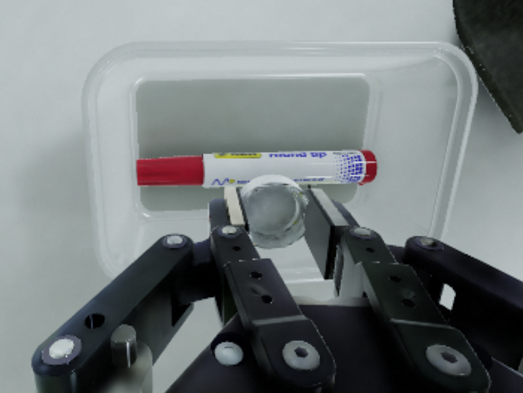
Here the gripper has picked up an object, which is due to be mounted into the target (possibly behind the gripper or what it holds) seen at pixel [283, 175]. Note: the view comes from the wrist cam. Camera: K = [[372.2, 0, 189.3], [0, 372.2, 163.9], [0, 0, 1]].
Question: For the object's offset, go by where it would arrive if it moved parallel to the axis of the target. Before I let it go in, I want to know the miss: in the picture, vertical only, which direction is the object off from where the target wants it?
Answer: Down
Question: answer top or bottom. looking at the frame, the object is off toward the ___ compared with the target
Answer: bottom
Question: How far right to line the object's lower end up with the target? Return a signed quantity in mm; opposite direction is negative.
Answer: 6.6
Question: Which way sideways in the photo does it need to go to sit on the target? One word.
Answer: right
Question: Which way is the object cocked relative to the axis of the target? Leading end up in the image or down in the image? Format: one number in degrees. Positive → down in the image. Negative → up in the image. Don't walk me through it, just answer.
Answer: -2
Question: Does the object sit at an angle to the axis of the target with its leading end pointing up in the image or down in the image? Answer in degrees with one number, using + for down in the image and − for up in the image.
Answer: -2
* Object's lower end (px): (269, 206)
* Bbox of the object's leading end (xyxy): [234, 174, 305, 237]
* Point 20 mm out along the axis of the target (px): (299, 191)
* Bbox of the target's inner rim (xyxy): [84, 48, 482, 290]
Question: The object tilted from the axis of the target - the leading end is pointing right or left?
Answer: Right
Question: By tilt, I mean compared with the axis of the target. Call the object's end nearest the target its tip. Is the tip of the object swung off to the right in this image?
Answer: Yes.
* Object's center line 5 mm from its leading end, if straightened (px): (273, 211)
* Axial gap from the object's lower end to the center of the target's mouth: 4.1 mm
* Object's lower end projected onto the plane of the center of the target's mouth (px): (267, 203)
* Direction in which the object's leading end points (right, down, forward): [0.03, -0.33, 0.94]
